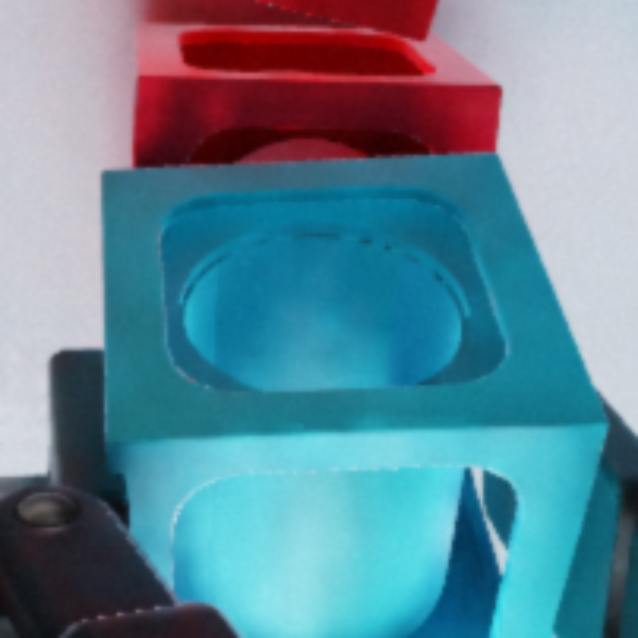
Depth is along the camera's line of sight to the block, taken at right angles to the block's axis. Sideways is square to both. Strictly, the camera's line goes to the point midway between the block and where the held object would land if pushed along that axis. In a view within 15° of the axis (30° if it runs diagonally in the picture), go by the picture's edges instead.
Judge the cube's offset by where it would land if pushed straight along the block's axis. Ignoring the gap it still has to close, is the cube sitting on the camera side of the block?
No

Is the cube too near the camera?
No

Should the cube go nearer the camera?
Yes

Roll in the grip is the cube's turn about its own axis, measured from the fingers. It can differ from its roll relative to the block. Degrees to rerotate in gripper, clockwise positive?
+2°

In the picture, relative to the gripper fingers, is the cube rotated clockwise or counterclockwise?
It's rotated counterclockwise.

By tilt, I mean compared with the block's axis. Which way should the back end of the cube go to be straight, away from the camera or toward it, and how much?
Toward the camera, 19 degrees.

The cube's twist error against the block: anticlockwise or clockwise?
The twist error is anticlockwise.

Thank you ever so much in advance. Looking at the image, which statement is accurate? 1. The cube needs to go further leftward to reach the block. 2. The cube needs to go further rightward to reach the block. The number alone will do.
2

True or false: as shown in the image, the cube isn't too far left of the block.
False
